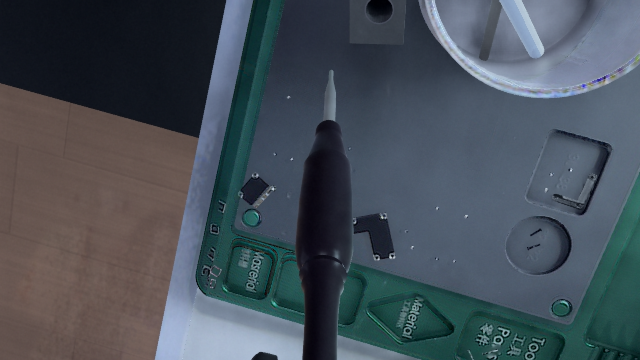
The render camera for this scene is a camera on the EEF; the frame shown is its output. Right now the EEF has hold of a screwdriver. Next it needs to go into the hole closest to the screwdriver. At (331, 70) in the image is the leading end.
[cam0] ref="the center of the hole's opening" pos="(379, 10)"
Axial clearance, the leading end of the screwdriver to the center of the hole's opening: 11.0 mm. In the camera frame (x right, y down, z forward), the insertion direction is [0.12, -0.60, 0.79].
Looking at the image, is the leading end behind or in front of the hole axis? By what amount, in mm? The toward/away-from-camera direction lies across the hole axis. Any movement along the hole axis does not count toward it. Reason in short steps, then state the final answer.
Leading end at (331, 70), hole at (379, 10)
Gap along the axis ≈ 11.0 mm
Pushed straight in, it lands at (334, 55)
Its miss has a component of 51.9 px away from the viewer
Scale that way ≈ 2.91 px/mm
Offset = 51.9 / 2.91 = 17.8 mm
Final answer: 17.8 mm behind

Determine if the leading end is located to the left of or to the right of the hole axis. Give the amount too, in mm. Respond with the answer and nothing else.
11.8 mm left

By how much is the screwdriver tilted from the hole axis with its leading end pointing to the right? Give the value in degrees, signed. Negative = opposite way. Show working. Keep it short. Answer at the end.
Leading end at (331, 70)
50 mm back along its center line: (327, 163)
If it were straight, that would be at (310, 159)
The difference has a component of 17.1 px to the right
At about 3.94 px/mm, that's 17.1 / 3.94 = 4.3 mm
Its tail end leans asin(4.3 / 50) = 5° that way, so its leading end points to the left
Final answer: -5

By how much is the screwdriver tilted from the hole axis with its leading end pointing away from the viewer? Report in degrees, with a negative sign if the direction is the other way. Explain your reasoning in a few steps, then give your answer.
If it were straight, the screwdriver would be seen about 27° from end-on
It's seen about 28° from end-on
Its tail end leans 28 - 27 = 1° away from the viewer, so its leading end points toward the viewer
Final answer: -1
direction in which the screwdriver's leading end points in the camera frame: [0.03, -0.62, 0.78]
